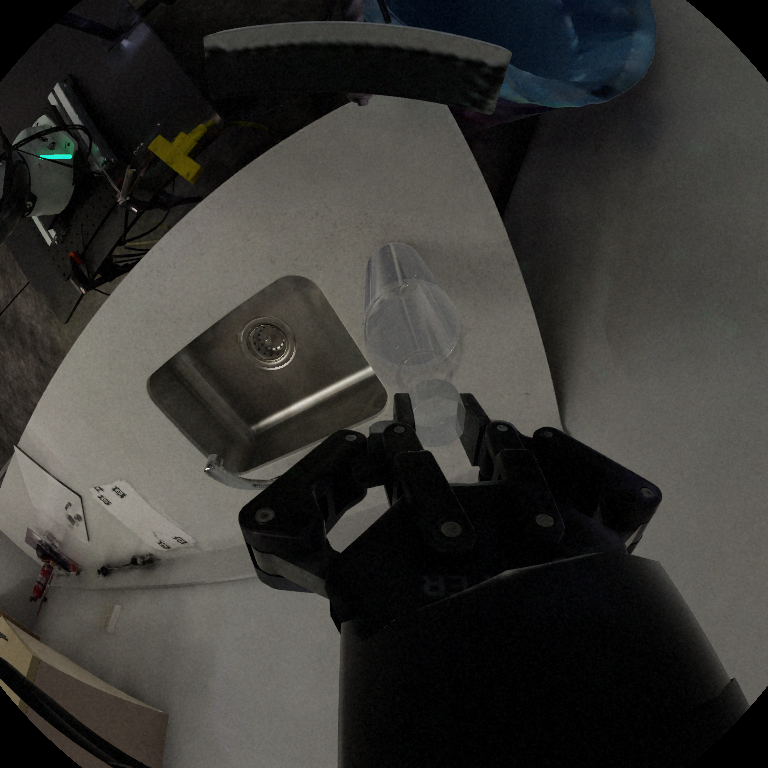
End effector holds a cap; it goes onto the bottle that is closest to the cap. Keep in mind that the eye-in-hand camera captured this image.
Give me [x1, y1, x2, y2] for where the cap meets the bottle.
[370, 300, 520, 450]
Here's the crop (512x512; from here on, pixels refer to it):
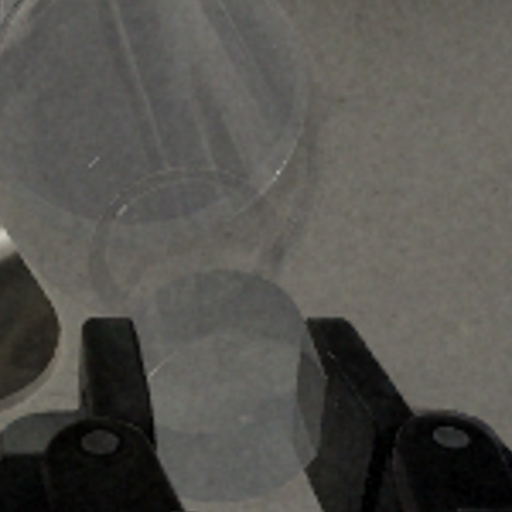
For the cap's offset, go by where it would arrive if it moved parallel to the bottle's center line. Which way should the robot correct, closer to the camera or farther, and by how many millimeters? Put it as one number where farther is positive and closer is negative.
-3 mm
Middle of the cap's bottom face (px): (213, 355)
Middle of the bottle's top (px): (188, 261)
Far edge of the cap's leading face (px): (232, 430)
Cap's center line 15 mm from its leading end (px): (227, 413)
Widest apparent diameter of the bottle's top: 199 px
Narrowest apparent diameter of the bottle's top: 168 px
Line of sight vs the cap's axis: 34.0 deg
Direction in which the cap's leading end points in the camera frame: [-0.01, -0.49, 0.87]
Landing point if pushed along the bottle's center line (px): (192, 278)
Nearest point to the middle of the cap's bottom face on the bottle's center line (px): (208, 337)
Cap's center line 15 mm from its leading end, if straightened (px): (229, 417)
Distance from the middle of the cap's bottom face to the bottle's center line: 3 mm
